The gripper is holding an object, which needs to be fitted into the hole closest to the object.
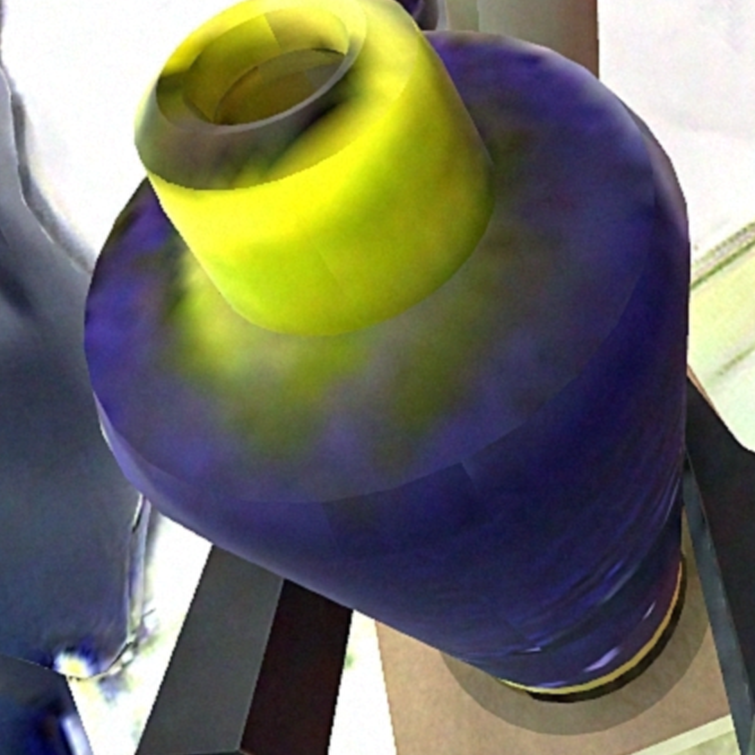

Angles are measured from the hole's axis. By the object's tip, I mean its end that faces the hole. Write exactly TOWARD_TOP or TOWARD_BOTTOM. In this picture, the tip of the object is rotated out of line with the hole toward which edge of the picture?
TOWARD_TOP

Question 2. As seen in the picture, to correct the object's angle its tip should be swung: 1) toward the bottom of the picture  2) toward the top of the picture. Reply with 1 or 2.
1

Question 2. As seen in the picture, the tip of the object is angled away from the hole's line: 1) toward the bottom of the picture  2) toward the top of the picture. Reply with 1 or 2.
2

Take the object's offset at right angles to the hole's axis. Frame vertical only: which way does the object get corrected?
Toward the bottom

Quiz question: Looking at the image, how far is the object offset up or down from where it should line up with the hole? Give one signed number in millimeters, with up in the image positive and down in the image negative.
+0.7 mm

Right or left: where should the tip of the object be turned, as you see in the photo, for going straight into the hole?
right
